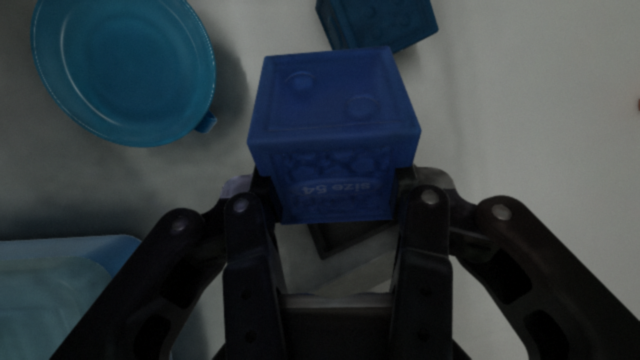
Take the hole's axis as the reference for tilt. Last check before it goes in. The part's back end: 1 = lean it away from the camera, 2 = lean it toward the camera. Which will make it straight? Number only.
1
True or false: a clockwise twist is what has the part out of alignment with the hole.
True
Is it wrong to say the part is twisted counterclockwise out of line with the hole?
Yes
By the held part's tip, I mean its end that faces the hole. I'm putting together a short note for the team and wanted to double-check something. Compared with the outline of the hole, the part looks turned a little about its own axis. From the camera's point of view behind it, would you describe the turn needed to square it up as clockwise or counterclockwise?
Counterclockwise
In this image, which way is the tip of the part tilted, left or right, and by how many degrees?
Left, 13 degrees
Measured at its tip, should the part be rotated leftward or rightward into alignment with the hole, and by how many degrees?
Rightward, 13°
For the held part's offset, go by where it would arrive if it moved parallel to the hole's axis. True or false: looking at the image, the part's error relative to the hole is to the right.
False
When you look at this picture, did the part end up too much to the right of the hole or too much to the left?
left
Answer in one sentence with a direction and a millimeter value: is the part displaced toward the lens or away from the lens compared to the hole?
It is displaced 1 mm toward the lens.
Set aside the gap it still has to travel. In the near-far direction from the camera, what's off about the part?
It's too near the camera.
